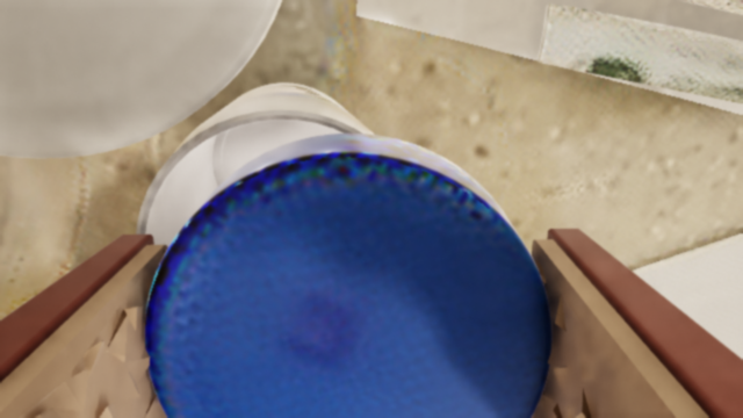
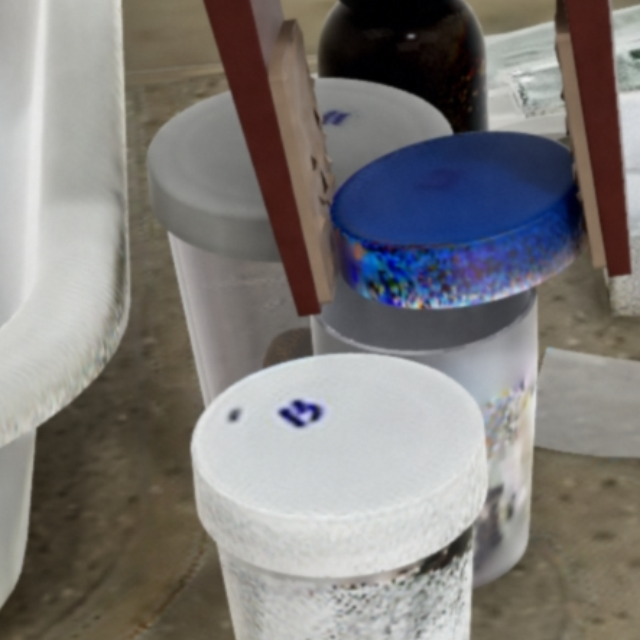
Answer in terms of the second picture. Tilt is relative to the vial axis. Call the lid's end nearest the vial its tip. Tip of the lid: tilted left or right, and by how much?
Right by 7°
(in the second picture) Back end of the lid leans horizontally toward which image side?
Left
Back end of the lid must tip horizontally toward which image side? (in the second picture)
Right
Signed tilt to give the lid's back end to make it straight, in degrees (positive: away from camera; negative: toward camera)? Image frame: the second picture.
-3°
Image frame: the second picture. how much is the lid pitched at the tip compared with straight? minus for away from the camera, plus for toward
+3°
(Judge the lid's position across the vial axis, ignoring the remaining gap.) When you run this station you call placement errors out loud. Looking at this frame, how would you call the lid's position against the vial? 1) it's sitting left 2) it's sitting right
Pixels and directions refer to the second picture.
2
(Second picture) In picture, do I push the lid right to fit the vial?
No
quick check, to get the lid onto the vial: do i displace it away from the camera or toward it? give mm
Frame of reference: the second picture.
away from the camera, 3.4 mm
